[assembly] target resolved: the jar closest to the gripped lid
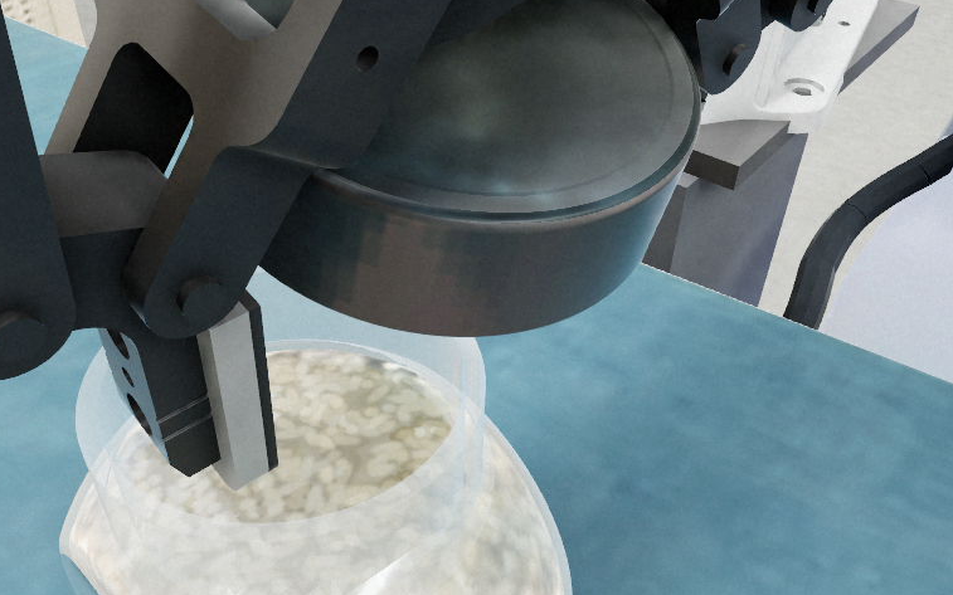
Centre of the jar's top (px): (284, 377)
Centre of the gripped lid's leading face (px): (432, 159)
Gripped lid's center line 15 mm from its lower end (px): (450, 70)
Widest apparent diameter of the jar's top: 411 px
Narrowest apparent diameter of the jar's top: 276 px
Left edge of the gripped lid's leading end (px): (193, 145)
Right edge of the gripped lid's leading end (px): (647, 171)
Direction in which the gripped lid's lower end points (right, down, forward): [-0.18, 0.60, 0.78]
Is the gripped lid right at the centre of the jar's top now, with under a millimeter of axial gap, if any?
No
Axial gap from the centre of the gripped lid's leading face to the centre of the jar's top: 28.2 mm
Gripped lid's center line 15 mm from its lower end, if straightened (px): (431, 58)
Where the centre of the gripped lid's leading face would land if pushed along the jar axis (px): (433, 312)
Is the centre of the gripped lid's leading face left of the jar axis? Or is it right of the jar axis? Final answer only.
Right
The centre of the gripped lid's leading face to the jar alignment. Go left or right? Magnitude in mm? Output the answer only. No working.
Left, 23.9 mm
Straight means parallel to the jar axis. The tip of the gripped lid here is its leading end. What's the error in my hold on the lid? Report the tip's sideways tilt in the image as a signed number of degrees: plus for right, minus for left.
-9°
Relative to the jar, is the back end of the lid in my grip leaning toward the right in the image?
Yes
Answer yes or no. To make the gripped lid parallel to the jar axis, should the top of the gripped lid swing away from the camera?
Yes
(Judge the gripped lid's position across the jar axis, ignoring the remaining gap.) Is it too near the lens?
No
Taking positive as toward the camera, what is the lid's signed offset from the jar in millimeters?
-12.8 mm
